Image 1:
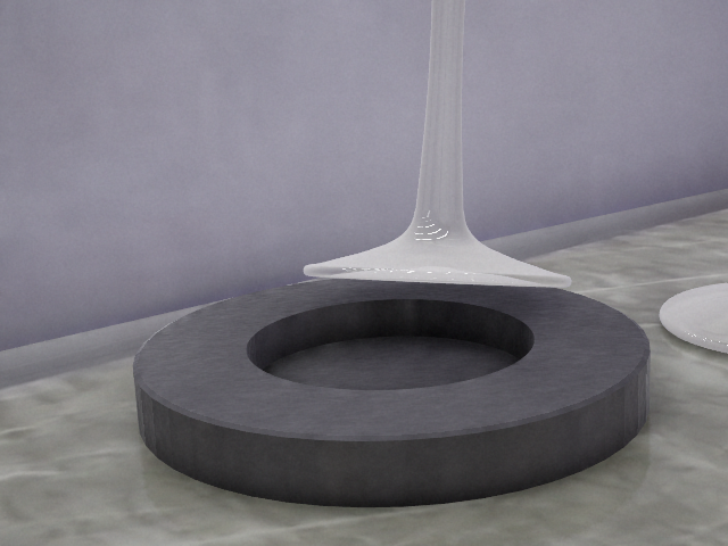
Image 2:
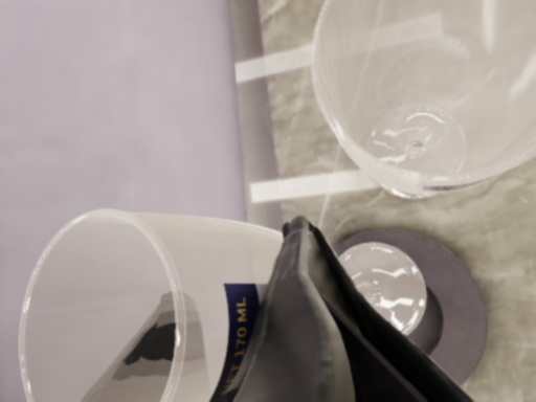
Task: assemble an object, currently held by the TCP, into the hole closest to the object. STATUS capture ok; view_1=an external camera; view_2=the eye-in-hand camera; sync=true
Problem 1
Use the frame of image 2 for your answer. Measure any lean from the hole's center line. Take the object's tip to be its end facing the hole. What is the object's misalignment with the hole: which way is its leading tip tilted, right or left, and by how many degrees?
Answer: Right, 12 degrees
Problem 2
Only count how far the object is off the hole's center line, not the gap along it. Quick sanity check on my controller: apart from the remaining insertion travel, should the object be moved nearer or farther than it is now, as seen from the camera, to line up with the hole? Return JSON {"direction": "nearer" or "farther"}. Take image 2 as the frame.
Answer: {"direction": "farther"}
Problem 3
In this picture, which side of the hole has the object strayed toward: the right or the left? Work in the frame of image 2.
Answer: It has strayed toward the left.
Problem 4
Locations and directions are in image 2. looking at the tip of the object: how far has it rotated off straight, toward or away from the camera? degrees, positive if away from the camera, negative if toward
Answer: +10°
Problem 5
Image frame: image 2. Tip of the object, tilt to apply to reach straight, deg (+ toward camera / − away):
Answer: 10°
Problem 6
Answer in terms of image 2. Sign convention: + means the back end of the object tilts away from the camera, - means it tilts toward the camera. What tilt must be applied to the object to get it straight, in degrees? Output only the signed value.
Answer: +10
